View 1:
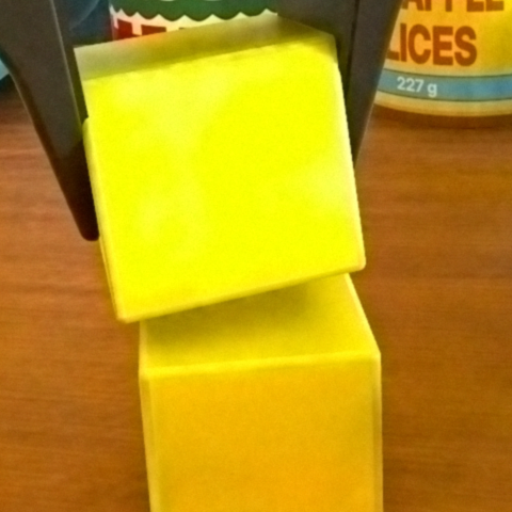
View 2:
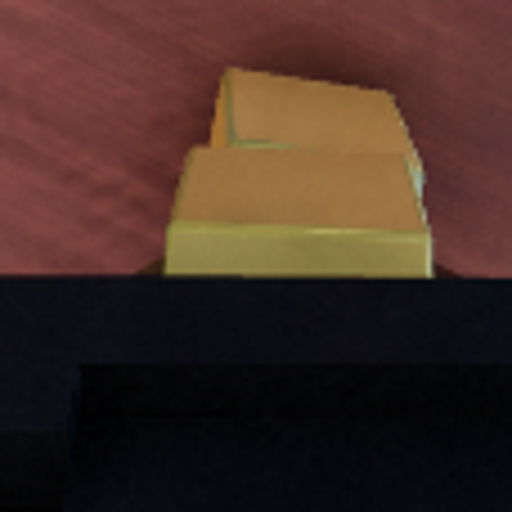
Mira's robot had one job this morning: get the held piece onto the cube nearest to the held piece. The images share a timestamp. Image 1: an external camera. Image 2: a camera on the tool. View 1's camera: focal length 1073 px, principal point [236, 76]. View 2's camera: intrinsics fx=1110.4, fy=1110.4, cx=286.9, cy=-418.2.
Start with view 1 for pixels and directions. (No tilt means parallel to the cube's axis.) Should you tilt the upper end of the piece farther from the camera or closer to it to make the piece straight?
closer
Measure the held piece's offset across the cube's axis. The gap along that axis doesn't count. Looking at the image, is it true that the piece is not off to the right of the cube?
Yes
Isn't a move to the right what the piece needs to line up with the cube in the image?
Yes
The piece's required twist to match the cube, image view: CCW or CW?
CW
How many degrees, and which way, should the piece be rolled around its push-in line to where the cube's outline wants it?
8° clockwise.
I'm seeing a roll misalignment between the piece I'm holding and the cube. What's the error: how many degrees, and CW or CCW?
8° CCW
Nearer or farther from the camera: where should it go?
nearer
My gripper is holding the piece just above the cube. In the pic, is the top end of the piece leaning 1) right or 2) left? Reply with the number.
2
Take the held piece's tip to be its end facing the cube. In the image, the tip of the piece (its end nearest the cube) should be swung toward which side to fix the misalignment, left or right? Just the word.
left
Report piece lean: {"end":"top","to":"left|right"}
{"end":"top","to":"left"}
